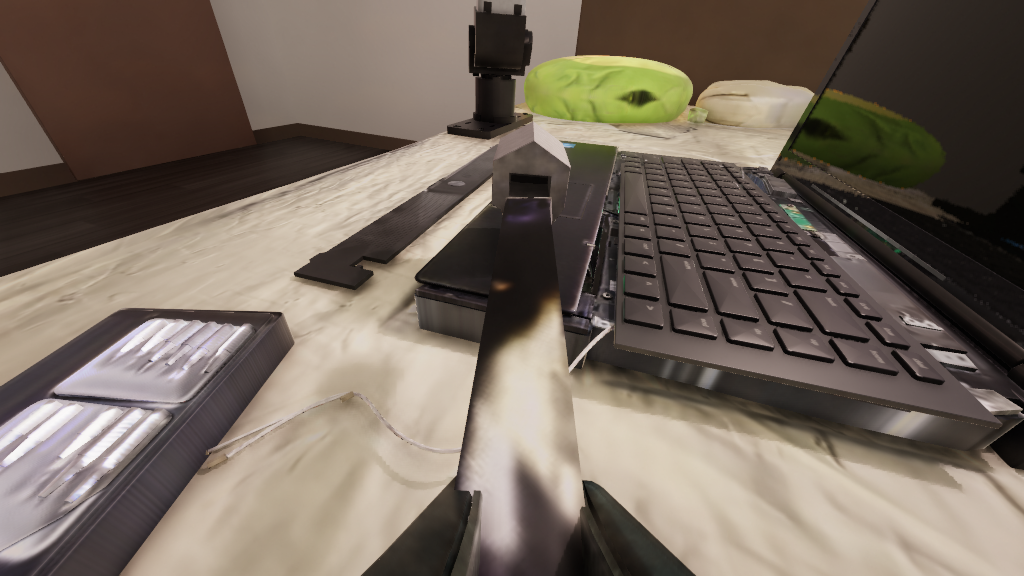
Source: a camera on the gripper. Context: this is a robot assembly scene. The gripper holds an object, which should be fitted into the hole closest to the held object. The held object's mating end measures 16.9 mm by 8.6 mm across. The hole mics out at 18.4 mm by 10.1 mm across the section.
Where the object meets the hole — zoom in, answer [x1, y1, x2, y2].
[440, 120, 620, 300]
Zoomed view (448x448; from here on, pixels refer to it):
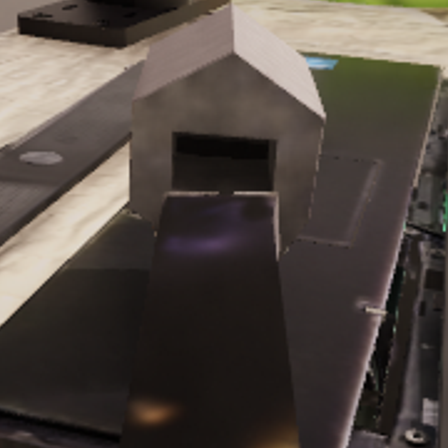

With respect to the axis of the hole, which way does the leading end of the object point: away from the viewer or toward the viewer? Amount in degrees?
1.4° toward

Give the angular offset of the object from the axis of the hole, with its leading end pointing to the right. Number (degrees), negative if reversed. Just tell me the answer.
0.7

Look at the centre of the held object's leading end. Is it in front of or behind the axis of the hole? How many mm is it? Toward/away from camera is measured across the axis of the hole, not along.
0.3 mm in front

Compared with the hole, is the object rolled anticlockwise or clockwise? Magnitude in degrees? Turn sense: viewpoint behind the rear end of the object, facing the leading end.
7.0° anticlockwise

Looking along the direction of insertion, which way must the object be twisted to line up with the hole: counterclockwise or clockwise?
clockwise
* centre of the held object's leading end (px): [222, 219]
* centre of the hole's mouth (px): [223, 165]
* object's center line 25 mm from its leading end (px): [220, 296]
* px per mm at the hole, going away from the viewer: 5.7
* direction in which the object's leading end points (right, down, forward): [0.05, -0.57, 0.82]
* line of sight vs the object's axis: 22.5°
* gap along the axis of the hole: 26.1 mm
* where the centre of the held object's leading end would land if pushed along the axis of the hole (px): [222, 163]
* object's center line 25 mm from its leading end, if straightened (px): [222, 292]
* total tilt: 1.5°
